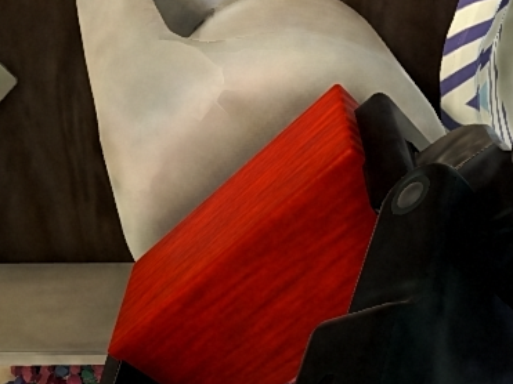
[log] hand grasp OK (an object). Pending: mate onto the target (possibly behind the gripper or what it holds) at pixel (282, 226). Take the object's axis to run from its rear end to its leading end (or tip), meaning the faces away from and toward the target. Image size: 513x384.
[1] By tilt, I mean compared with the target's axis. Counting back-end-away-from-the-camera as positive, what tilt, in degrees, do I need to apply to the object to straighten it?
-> -7 degrees

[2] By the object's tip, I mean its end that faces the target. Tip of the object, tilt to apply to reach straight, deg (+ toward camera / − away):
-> -7°

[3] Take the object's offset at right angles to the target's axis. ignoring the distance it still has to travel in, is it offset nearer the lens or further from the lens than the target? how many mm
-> nearer the lens, 3.0 mm

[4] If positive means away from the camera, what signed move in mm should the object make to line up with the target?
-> +3.0 mm

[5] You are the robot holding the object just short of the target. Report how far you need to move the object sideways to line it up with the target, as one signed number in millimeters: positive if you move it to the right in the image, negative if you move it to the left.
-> +1.1 mm
